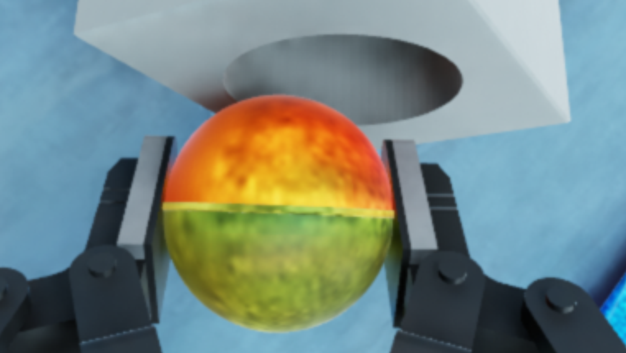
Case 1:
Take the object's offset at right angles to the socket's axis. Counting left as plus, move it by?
-12.7 mm
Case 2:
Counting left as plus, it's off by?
12.7 mm
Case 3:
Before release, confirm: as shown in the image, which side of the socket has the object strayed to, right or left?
Left
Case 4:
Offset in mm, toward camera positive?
-2.1 mm
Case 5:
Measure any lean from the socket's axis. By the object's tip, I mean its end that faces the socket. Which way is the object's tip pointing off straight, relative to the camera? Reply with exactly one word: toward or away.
toward
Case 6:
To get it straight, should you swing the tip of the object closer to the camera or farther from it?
farther
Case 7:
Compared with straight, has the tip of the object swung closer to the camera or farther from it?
closer
